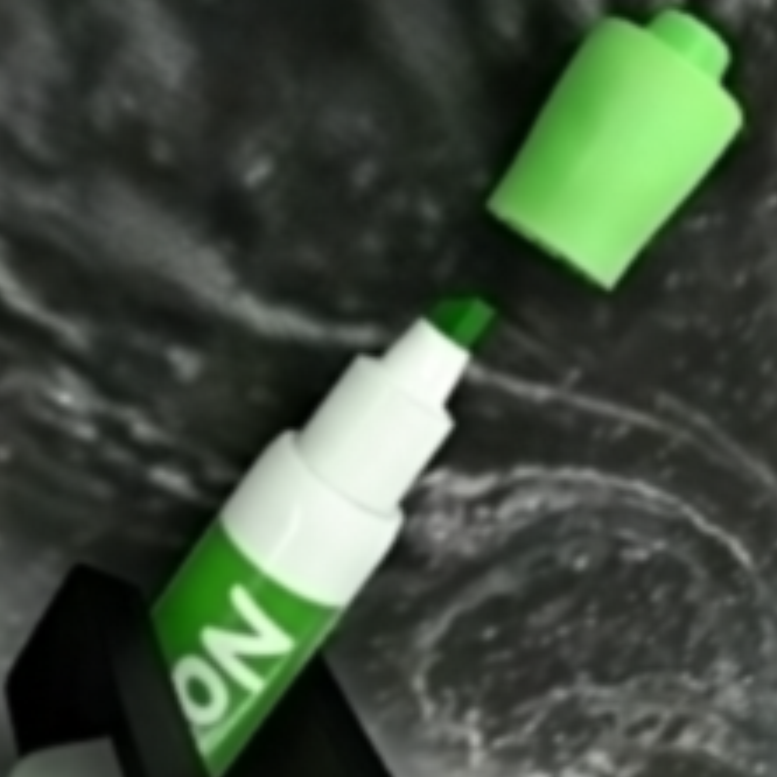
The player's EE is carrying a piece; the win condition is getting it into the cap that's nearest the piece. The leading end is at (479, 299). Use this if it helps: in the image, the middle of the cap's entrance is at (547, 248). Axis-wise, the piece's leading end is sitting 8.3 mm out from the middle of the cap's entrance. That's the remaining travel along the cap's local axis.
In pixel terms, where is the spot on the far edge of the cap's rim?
(544, 250)
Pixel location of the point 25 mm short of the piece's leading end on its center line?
(337, 493)
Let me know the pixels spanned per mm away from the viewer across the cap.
0.5
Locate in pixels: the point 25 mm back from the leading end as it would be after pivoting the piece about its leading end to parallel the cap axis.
(345, 496)
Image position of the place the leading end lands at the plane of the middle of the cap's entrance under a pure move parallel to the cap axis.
(525, 232)
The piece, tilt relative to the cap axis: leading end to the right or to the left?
Right
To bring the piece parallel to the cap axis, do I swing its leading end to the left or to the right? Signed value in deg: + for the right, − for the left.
-2
